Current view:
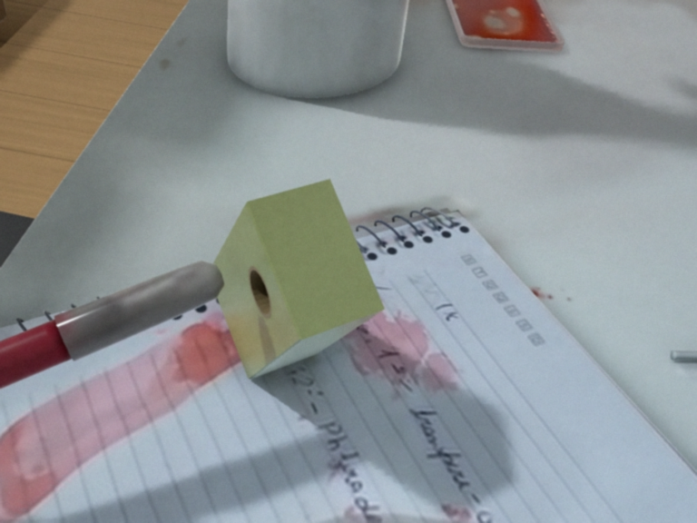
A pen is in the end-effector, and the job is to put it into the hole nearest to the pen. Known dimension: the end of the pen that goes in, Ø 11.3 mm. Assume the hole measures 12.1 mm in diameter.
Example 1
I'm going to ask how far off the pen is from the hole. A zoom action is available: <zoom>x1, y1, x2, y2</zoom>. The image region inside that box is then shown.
<zoom>50, 160, 330, 440</zoom>
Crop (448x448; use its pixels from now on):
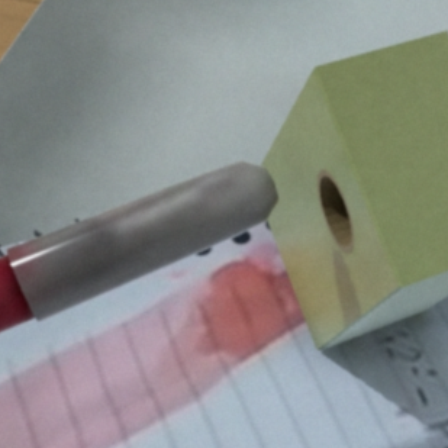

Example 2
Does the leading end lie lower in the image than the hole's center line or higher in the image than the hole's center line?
higher

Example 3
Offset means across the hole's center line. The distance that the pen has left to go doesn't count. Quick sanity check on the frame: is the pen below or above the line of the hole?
Above

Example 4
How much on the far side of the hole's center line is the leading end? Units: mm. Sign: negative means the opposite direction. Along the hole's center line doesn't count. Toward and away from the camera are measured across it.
+1.5

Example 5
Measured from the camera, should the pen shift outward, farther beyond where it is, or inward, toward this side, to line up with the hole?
Inward

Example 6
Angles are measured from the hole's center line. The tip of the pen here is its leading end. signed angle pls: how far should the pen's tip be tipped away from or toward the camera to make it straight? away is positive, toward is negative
+6.6°

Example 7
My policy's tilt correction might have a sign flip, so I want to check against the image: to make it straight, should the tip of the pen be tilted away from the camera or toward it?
The tip should be tilted away from the camera.
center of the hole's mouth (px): (335, 212)
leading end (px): (274, 182)
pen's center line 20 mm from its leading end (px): (154, 231)
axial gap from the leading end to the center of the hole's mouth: 7.6 mm
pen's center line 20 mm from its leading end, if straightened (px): (152, 220)
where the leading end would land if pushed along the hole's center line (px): (318, 168)
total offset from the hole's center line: 7.7 mm
